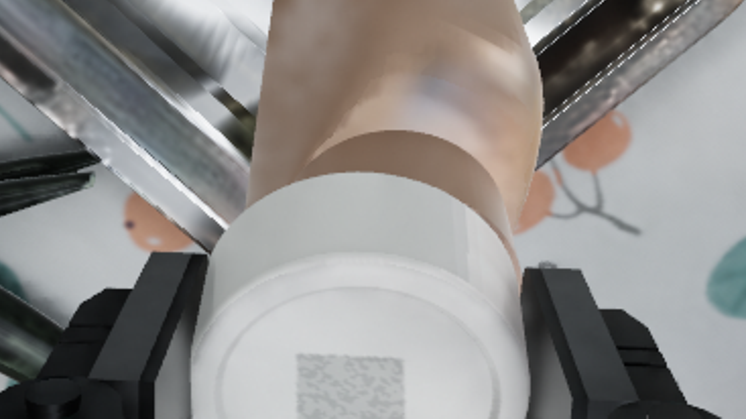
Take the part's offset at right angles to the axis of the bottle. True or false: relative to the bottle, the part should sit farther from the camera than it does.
True

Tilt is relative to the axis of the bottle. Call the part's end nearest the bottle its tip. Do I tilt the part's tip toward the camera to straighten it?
No.

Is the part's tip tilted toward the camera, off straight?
Yes.

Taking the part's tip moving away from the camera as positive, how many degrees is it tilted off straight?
-4°

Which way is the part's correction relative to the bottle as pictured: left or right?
Right

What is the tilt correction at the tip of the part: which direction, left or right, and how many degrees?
Left, 2°

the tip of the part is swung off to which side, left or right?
right
